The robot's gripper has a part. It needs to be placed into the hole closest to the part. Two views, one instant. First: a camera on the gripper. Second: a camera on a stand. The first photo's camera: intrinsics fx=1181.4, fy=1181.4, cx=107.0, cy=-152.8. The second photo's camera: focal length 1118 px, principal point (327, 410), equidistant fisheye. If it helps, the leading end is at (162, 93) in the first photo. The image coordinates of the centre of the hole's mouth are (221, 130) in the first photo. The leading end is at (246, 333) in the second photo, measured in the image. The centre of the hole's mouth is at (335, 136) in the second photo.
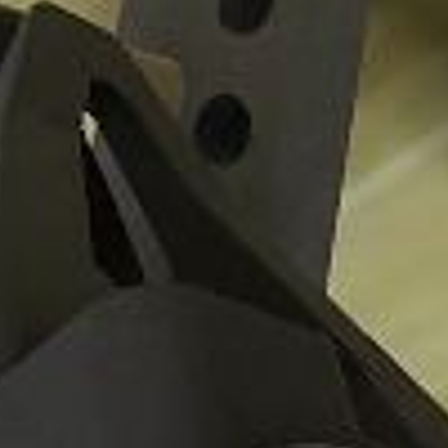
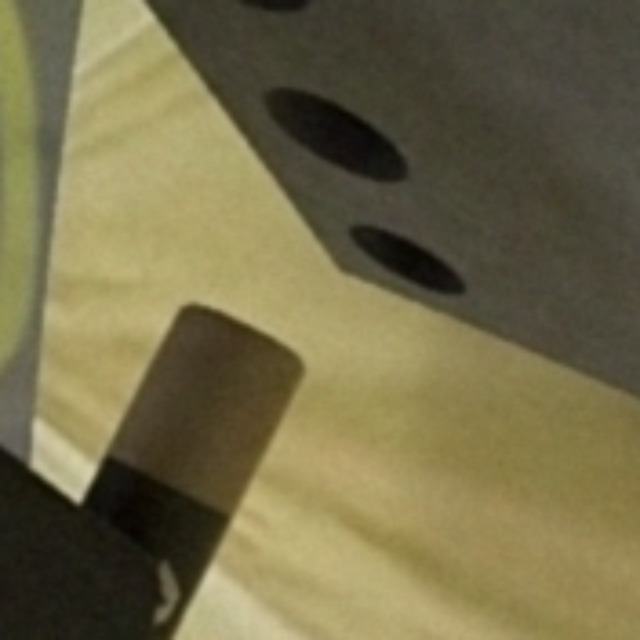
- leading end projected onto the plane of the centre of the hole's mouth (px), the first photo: (225, 110)
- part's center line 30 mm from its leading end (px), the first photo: (15, 47)
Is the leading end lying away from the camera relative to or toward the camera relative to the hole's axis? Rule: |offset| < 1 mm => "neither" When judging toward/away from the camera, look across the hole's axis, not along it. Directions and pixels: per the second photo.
away
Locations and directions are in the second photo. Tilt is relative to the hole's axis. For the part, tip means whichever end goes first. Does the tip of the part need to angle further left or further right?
Further right
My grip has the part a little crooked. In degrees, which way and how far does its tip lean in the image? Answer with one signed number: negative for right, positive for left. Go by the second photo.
2°
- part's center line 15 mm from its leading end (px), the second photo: (151, 520)
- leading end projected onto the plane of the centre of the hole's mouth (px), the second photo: (347, 158)
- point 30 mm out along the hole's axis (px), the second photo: (125, 502)
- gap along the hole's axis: 15.3 mm
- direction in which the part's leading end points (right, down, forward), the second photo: [0.44, -0.89, 0.12]
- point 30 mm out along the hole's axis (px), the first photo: (91, 96)
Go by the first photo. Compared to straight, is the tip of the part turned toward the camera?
Yes
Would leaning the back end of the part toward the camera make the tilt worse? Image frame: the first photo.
No
